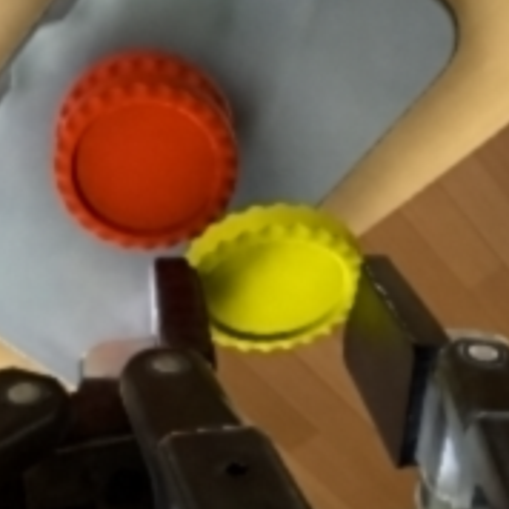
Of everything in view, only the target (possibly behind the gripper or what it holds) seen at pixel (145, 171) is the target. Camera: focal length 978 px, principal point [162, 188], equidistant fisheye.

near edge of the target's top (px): [136, 83]
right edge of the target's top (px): [239, 163]
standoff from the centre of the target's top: 6.4 mm
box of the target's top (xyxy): [54, 84, 238, 251]
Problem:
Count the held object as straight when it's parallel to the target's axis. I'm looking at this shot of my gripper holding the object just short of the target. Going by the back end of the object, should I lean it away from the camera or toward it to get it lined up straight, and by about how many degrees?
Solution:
Toward the camera, 16°
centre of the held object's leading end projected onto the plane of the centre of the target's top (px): [267, 250]
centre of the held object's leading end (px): [270, 268]
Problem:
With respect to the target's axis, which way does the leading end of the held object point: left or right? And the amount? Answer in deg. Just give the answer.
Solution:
left, 2°
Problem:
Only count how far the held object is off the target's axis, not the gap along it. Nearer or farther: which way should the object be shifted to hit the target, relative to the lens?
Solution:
Nearer
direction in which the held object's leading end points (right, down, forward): [-0.06, -0.67, 0.74]
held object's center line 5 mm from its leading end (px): [274, 289]
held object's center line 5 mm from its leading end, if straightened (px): [273, 283]
